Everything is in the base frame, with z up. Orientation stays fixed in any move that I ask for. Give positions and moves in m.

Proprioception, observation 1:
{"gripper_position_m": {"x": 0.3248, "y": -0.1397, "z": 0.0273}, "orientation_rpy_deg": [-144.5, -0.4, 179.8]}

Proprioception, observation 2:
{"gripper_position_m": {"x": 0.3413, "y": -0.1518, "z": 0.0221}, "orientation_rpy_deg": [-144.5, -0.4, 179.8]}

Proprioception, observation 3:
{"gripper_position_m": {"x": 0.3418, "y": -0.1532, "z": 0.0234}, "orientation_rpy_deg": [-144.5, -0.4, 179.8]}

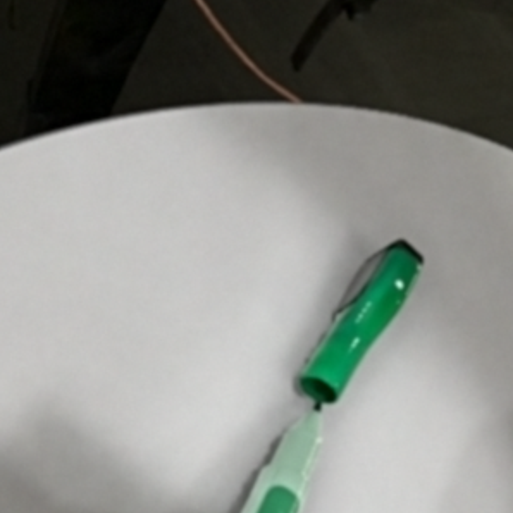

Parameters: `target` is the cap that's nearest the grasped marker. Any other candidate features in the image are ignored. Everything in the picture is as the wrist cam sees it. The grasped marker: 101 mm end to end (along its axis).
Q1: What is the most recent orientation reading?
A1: [-144.5, -0.4, 179.8]
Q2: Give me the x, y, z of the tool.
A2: {"x": 0.3418, "y": -0.1532, "z": 0.0234}
